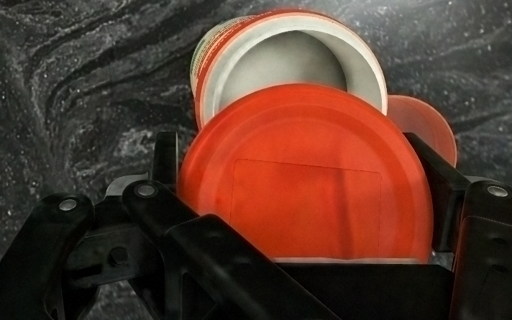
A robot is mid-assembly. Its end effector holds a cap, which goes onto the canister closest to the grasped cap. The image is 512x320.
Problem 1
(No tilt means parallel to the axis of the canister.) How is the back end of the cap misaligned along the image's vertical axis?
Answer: Tilted up
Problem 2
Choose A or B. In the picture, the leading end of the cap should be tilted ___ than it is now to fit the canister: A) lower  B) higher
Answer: B
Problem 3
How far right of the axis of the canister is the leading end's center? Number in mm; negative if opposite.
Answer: -9.6
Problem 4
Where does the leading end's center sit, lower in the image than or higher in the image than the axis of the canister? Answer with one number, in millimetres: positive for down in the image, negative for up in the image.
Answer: 23.4
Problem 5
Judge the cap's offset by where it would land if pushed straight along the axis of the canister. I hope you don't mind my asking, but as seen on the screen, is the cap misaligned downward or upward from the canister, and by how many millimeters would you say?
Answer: Downward, 23.4 mm
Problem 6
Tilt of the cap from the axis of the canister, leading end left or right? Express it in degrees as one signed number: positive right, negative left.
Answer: 2
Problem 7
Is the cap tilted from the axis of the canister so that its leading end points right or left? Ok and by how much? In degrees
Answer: right, 2°
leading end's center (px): [294, 206]
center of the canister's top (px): [300, 112]
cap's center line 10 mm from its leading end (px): [302, 210]
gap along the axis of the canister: 32.2 mm
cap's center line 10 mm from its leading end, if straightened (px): [303, 219]
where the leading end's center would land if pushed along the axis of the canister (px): [272, 173]
